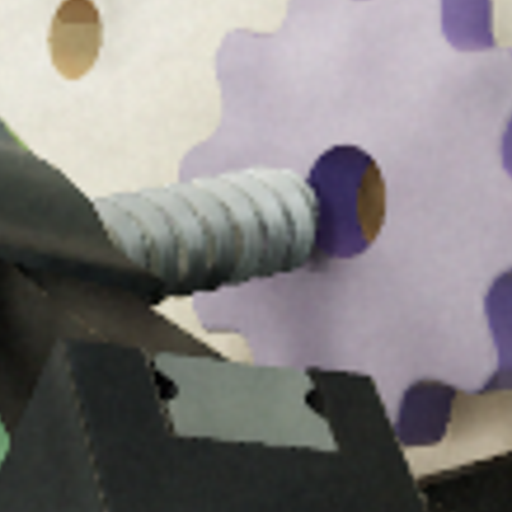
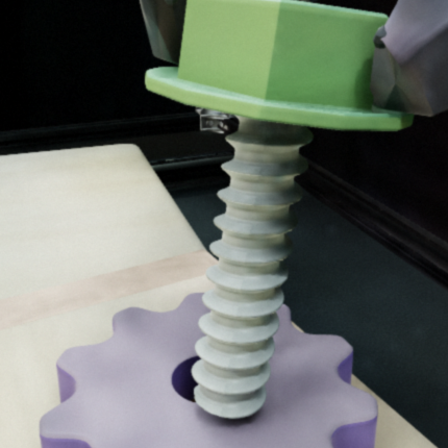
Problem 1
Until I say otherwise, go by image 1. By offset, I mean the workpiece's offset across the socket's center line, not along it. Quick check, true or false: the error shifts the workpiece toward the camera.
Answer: False
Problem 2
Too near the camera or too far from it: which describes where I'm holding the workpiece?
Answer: Too far from it.
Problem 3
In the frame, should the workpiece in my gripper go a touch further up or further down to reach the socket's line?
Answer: up
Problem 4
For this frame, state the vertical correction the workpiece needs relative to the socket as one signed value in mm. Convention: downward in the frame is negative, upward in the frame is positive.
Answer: +2.0 mm
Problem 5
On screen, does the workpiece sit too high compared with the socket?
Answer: No
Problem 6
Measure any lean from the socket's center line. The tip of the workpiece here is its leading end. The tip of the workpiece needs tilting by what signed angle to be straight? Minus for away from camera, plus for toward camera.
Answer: +3°
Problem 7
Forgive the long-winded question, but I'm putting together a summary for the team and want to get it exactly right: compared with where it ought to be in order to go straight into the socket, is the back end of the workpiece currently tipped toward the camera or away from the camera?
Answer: Toward
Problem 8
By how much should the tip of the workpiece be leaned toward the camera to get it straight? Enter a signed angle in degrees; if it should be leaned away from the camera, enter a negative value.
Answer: 3°
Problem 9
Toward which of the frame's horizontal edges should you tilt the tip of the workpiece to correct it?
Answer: Toward the bottom edge
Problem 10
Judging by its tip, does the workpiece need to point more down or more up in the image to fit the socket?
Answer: down
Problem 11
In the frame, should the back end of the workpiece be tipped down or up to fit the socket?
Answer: up
